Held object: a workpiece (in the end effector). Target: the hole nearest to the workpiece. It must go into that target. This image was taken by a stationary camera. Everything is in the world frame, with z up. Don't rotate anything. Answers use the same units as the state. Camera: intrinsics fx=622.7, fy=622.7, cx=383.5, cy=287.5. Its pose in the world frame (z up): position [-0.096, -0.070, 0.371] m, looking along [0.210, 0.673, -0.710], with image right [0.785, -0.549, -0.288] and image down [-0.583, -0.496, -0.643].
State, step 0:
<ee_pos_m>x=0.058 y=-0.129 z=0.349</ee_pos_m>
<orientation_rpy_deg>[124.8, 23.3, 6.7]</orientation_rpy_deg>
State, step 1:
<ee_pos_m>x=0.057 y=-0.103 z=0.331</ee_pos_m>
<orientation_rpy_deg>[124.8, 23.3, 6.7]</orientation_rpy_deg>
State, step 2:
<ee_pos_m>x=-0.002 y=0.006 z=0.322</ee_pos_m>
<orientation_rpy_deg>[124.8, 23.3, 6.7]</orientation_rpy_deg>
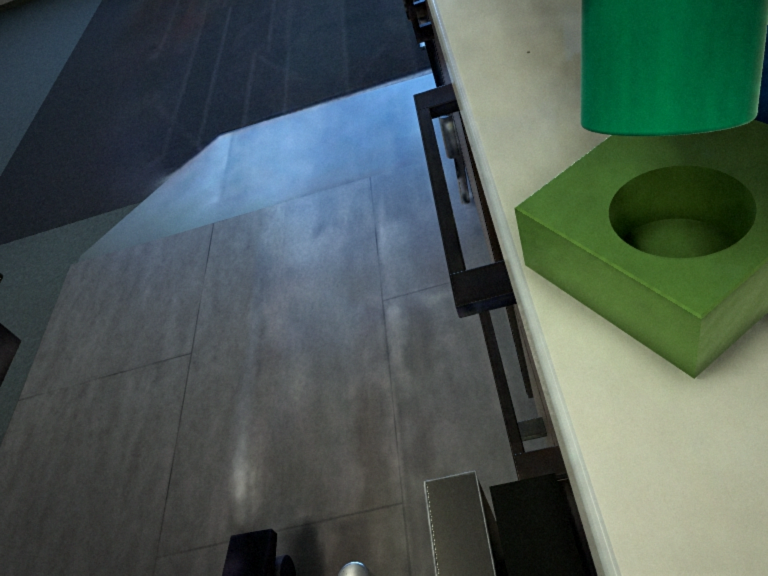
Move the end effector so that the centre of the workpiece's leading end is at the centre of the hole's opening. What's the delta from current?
x=0.011 y=0.003 z=-0.032
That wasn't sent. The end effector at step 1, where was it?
x=0.057 y=-0.103 z=0.331
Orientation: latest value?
[124.8, 23.3, 6.7]
